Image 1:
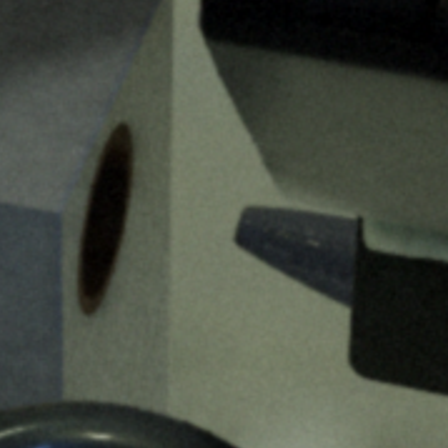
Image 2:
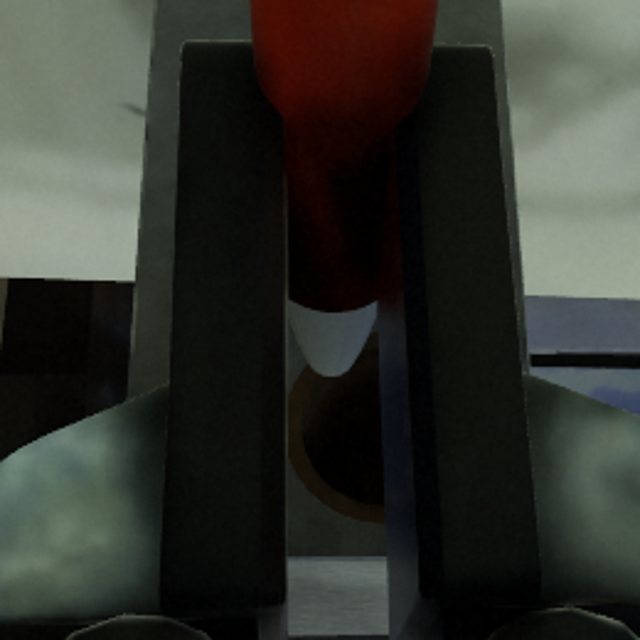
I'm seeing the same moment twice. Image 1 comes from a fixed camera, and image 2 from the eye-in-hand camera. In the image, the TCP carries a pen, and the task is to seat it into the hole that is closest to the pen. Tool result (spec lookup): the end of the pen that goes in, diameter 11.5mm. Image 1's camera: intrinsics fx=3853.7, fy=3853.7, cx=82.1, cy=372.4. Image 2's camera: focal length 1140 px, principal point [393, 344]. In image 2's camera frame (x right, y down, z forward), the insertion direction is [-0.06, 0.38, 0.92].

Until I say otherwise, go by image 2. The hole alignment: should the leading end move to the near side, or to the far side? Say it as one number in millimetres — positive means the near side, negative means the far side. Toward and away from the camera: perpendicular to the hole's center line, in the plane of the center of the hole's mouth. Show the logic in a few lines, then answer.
Image 2: leading end at [330, 358], hole at [383, 424]
Image 1: leading end at [238, 224], hole at [105, 219]
Let g be the gap along the axis, d the offset away from image 2's camera, and s the offset to the right in image 2
s ≈ -5.8 mm
In image 2 it looks 5.2 mm out along the axis: 0.32 g + 0.94 d + 0.07 s = 5.2
In image 1 it looks 13.8 mm out along the axis: 0.98 g + 0.13 d - 0.17 s = 13.8
Solving: g = 12.9 mm, d = 1.6 mm
So: 1.6

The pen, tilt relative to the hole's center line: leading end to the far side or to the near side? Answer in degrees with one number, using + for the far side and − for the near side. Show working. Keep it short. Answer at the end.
If it were straight, the pen would be seen about 22° from end-on
It's seen about 31° from end-on
Its rear end leans 31 - 22 = 9° to the far side, so its leading end points to the near side
So: -9

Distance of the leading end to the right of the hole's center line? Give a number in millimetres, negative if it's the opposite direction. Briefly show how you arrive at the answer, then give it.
Leading end at [330, 358], hole at [383, 424]
Gap along the axis ≈ 12.9 mm
Pushed straight in, it lands at [329, 405]
Its miss has a component of 56.3 px left
Scale that way ≈ 9.74 px/mm
Offset = 56.3 / 9.74 = 5.8 mm
So: -5.8
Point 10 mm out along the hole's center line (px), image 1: [198, 237]
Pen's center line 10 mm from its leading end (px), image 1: [329, 253]
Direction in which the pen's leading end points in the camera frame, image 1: [-0.95, -0.31, 0.11]
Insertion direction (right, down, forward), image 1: [-0.96, -0.19, 0.21]
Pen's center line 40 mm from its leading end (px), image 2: [340, 31]
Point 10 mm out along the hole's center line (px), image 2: [389, 390]
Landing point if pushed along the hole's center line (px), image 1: [120, 201]
